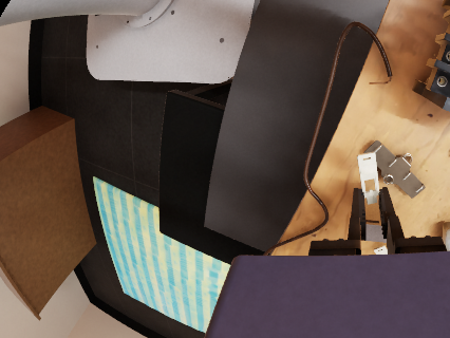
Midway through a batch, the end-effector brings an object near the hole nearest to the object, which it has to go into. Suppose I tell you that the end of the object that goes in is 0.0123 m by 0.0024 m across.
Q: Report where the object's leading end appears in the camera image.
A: (372, 202)
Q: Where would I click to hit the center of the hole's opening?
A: (370, 221)
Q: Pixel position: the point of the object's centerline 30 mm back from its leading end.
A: (367, 166)
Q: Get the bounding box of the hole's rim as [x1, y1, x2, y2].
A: [362, 219, 379, 223]
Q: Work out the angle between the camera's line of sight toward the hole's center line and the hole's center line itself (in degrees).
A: 55 deg
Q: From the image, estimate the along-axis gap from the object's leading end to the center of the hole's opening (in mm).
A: 12.7 mm
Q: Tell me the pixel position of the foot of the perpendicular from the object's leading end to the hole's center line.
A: (373, 207)
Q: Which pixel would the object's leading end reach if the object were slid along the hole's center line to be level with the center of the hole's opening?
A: (369, 217)
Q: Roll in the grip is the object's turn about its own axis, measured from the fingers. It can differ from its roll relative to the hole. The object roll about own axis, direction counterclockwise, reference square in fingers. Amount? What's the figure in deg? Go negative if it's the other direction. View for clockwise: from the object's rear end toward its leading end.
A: 10
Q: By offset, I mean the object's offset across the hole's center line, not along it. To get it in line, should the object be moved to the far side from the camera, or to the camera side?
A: To the camera side, 5.4 mm.
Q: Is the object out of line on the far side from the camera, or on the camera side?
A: On the far side from the camera, 5.4 mm.
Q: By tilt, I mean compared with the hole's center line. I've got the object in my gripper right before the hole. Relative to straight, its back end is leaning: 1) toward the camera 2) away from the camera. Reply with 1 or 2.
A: 1
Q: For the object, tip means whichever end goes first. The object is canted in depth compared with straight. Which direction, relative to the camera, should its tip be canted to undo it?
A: Toward the camera
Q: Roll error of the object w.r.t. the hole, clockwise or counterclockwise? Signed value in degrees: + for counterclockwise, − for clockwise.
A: 11
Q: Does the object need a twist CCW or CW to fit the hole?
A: It needs an 11° twist CW.
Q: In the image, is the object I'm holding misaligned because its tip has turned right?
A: Yes
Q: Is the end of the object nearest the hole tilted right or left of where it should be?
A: right
